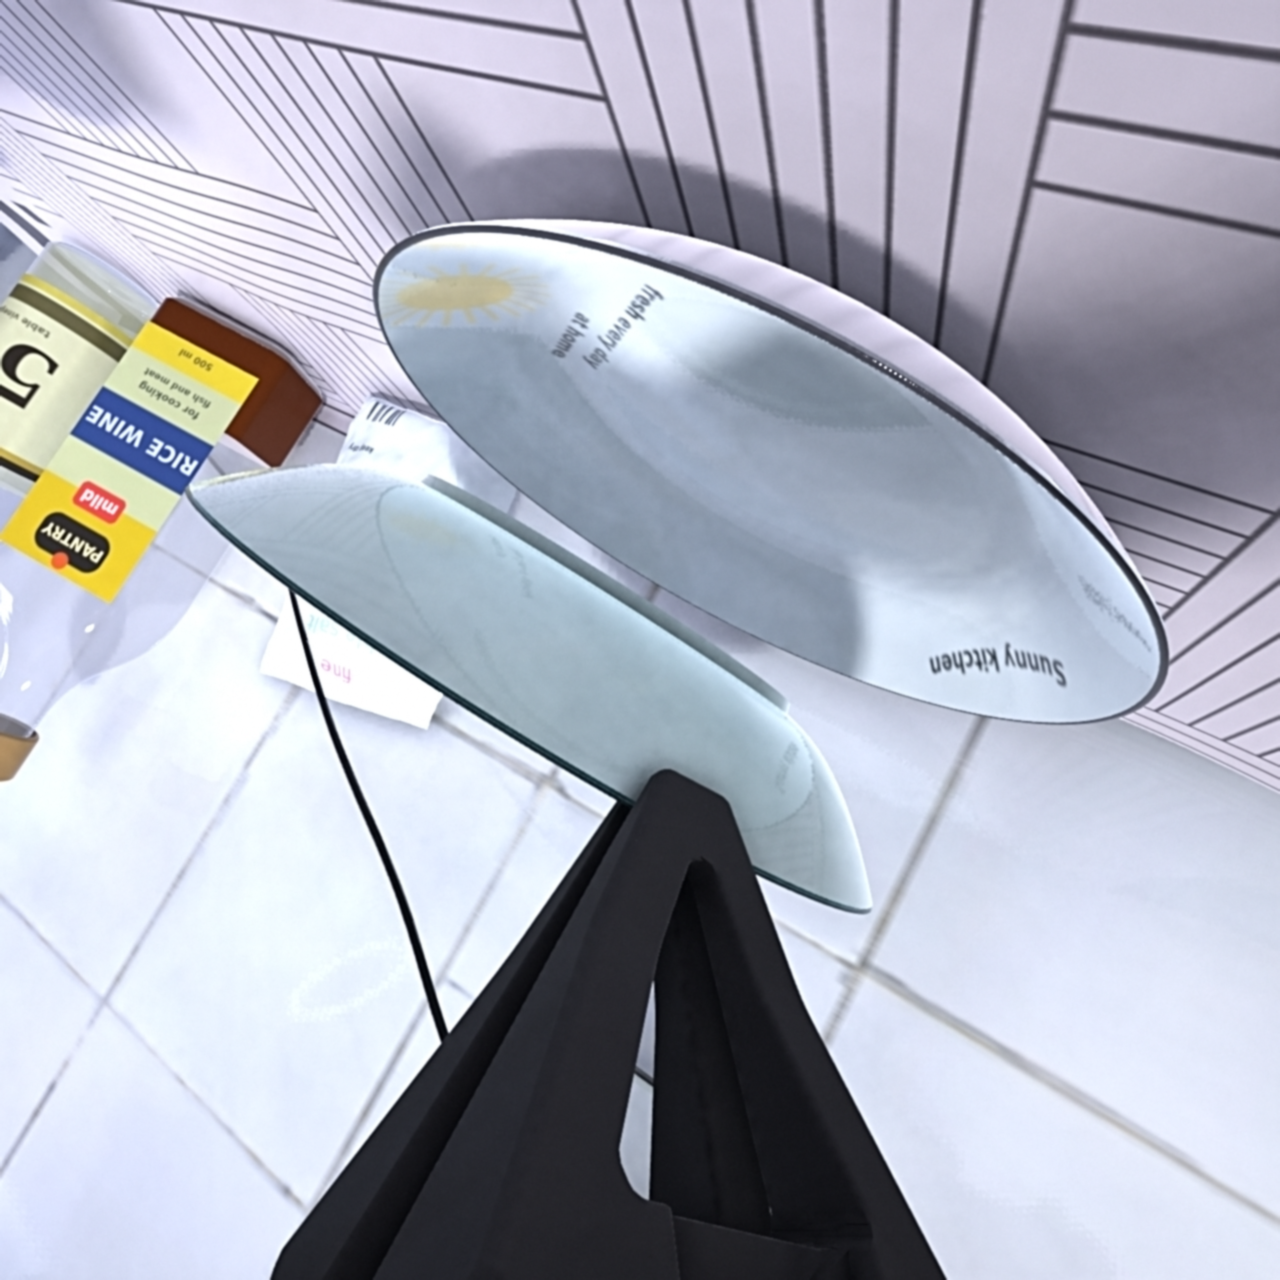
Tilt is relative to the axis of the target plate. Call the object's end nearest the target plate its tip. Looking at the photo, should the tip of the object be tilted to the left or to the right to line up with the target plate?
To the left.
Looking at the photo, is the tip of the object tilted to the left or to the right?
To the right.
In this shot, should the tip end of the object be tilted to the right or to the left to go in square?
It should be tilted to the left.
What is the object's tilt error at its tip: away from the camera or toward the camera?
The tip is off by 6° toward the camera.
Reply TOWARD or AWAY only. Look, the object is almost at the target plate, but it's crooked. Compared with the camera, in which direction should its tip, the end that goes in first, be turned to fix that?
AWAY
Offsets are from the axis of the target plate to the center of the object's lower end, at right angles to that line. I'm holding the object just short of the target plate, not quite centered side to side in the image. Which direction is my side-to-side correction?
Rightward.
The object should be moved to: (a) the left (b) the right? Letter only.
b
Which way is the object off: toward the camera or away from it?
Away from the camera, 21.9 mm.
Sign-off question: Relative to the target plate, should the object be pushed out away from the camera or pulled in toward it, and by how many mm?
In toward the camera, 21.9 mm
